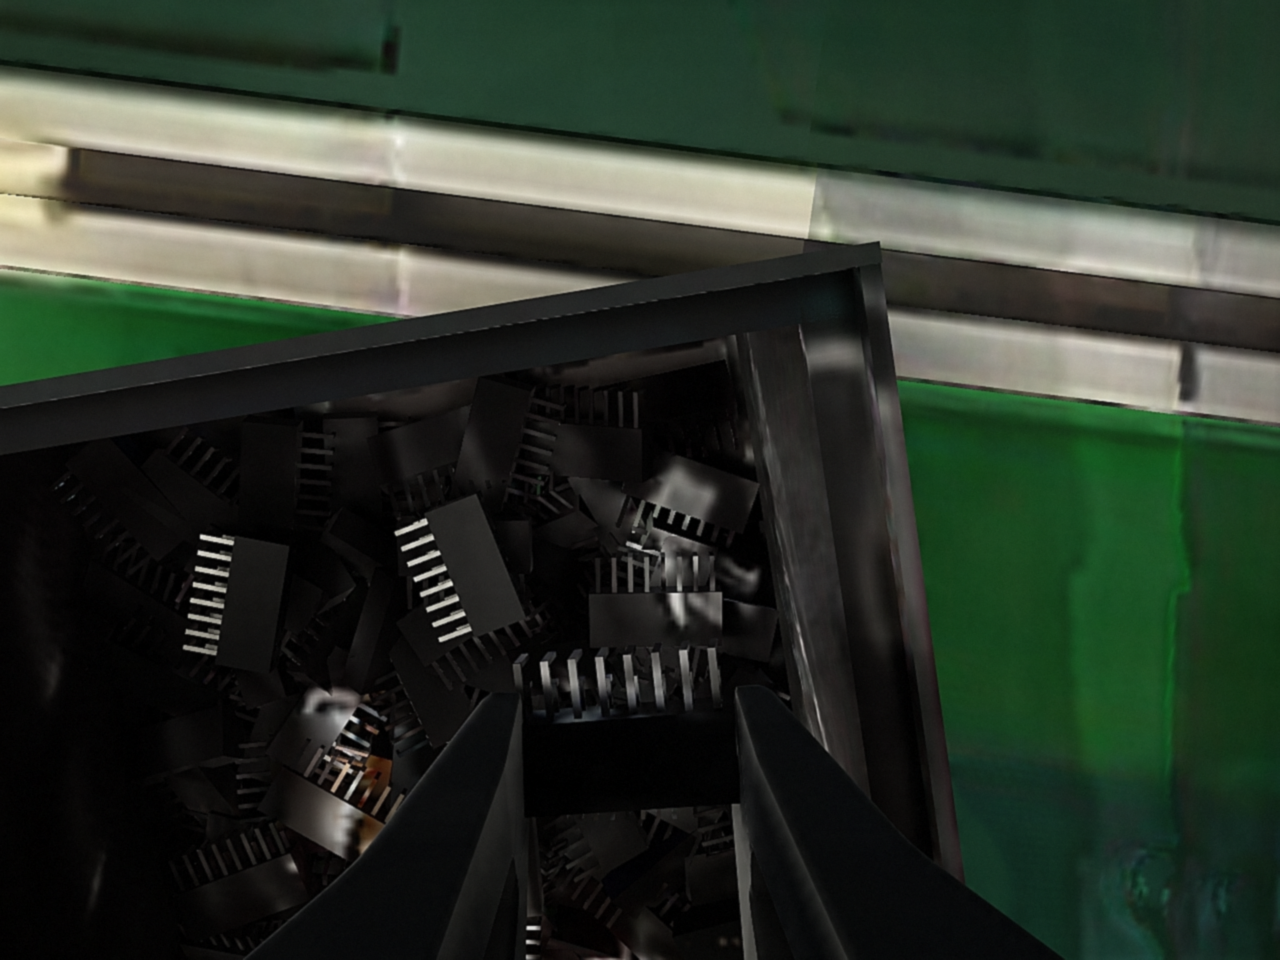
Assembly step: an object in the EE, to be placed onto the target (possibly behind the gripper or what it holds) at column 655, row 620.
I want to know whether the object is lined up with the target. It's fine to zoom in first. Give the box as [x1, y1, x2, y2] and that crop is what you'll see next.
[370, 360, 880, 870]
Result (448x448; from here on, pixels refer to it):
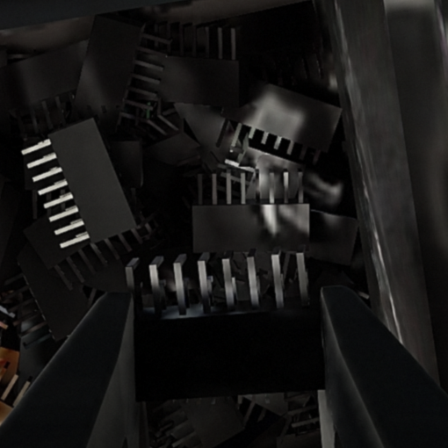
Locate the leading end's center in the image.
(225,315)
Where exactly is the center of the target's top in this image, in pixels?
(251,228)
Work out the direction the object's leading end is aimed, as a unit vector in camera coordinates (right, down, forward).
[0.11, -0.09, 0.99]
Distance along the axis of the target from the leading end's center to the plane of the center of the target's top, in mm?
Unclear when looking along the axis: probably 70 to 90 mm. A side view would settle it.
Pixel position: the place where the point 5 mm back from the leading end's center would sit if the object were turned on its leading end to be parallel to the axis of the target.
(224,331)
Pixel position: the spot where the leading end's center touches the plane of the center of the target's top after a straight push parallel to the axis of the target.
(230,179)
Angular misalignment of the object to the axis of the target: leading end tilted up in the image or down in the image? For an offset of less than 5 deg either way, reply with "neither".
neither
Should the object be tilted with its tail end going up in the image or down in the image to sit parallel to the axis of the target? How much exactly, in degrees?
2 deg down
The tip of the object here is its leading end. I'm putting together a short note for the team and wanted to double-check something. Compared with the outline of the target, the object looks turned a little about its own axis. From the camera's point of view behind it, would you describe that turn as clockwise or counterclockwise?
Counterclockwise
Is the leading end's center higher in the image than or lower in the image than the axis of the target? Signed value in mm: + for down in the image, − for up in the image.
-8.8
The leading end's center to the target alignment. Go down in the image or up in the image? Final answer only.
Down
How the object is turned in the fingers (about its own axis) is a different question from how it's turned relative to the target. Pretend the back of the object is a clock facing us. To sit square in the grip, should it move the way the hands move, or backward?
It should move the way the hands move, 5°.
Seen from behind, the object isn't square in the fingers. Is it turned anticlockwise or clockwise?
anticlockwise
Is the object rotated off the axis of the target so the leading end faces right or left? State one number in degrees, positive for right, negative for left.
6
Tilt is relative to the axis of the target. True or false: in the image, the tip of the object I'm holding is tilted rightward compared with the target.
True
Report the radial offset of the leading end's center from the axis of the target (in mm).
9.5
